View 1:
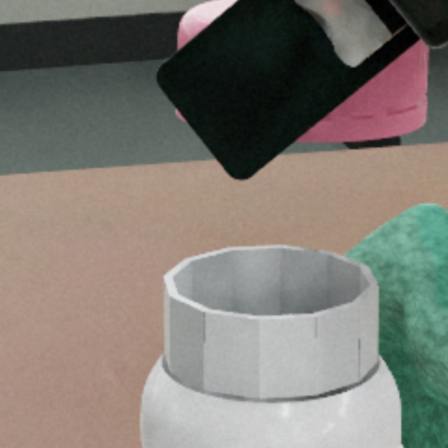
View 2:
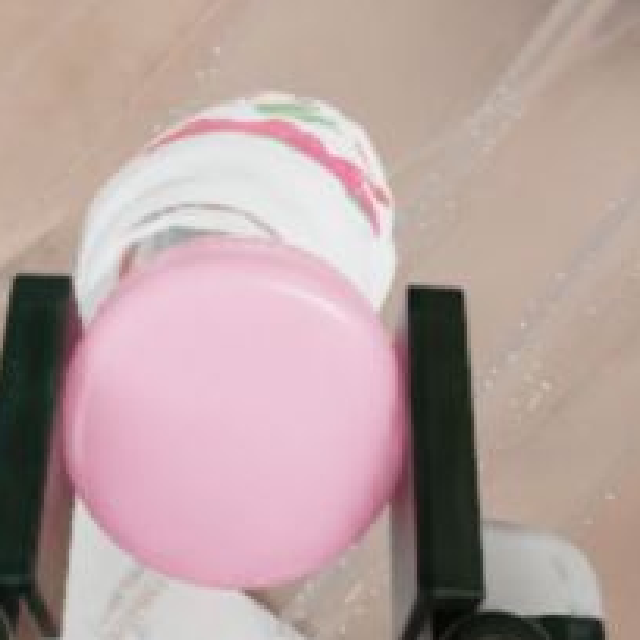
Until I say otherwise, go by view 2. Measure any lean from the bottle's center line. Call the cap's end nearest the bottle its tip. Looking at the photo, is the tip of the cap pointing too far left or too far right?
It's pointing too far left.

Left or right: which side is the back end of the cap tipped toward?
Right

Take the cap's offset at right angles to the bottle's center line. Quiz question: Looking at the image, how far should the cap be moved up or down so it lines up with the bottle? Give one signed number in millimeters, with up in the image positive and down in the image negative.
+2.5 mm

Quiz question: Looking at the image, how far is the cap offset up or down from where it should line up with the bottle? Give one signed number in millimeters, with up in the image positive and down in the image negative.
-2.5 mm

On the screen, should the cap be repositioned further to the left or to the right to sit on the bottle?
It should be repositioned further to the left.
